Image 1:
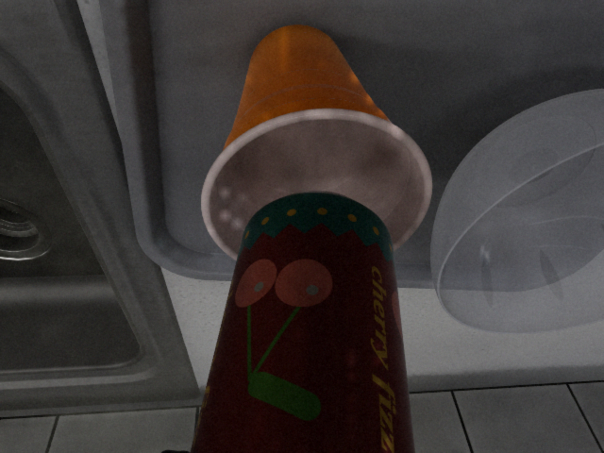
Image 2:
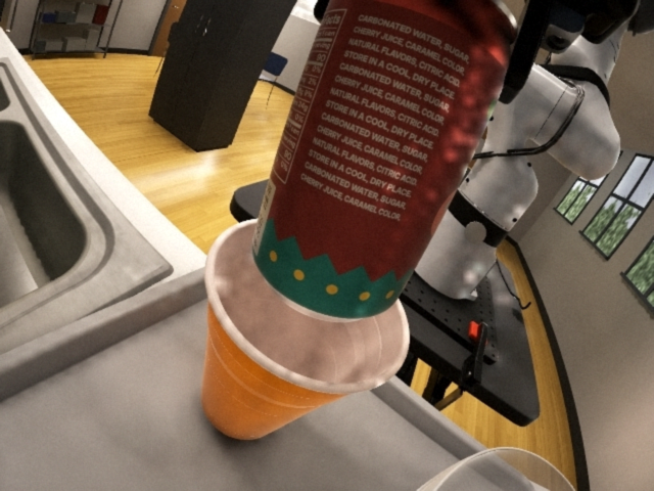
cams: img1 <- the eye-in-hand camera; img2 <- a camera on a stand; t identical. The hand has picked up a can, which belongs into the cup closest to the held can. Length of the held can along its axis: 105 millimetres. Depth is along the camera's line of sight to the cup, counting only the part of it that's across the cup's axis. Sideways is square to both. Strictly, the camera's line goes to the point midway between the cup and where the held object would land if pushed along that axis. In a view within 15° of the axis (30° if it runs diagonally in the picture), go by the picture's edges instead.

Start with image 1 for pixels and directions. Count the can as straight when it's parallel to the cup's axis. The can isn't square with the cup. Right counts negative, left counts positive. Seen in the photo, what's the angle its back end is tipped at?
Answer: 9°

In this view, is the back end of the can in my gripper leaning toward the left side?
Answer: Yes

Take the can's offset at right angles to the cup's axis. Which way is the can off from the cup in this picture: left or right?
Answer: left

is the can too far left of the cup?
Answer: yes

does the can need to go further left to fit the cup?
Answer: no

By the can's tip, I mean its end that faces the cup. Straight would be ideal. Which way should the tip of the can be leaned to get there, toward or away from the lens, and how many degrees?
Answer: Toward the lens, 3°

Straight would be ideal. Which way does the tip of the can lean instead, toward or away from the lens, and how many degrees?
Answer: Away from the lens, 3°

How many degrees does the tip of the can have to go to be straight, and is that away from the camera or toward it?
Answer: 3°, toward the camera

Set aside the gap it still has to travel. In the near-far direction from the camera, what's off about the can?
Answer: It's too far from the camera.

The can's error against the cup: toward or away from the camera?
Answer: Away

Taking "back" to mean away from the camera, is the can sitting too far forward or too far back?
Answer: too far back
